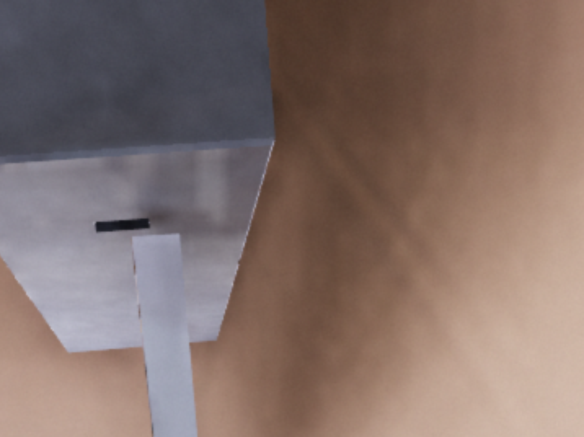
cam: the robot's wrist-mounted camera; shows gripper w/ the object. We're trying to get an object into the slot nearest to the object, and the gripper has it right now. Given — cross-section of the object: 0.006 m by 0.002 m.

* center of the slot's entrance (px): [122, 225]
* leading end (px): [155, 236]
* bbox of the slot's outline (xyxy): [93, 218, 149, 232]
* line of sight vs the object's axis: 81°
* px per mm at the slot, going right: 7.6
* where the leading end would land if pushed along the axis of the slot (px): [152, 208]

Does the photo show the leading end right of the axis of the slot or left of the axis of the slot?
right

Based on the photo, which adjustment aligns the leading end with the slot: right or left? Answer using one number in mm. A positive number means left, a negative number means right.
4.1

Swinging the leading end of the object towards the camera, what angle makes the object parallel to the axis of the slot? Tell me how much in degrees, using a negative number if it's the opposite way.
-12

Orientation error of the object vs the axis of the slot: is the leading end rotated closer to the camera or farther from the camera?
closer

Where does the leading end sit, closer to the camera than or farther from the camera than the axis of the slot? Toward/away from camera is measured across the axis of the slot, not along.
closer

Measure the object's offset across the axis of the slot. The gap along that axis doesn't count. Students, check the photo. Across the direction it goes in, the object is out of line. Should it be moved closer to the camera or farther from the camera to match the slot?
Farther

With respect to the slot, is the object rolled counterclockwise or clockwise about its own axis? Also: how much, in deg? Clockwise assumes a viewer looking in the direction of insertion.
6° clockwise

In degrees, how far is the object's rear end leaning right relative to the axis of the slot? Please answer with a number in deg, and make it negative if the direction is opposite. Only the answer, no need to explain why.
0
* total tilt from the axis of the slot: 12°
